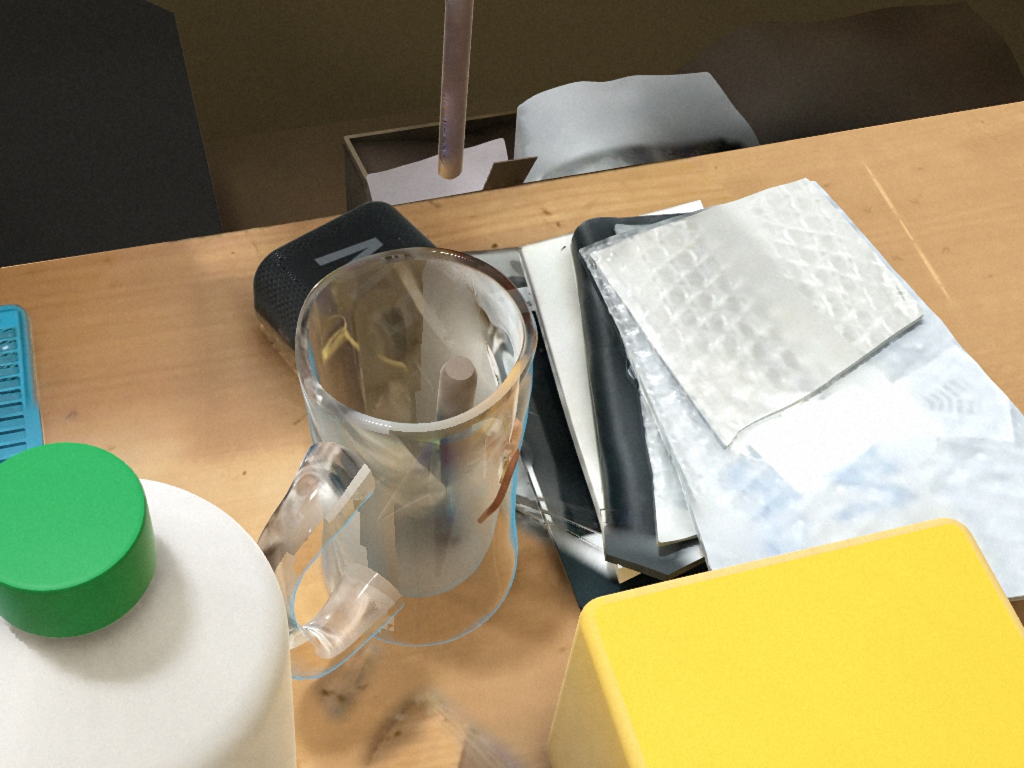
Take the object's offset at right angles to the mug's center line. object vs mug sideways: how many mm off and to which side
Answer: 8.5 mm, right
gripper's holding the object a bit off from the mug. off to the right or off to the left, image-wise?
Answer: to the right
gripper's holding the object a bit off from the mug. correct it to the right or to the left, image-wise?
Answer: to the left
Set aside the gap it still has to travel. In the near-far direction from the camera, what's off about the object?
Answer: It's too far from the camera.
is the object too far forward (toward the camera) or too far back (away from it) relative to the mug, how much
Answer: too far back, 37.6 mm
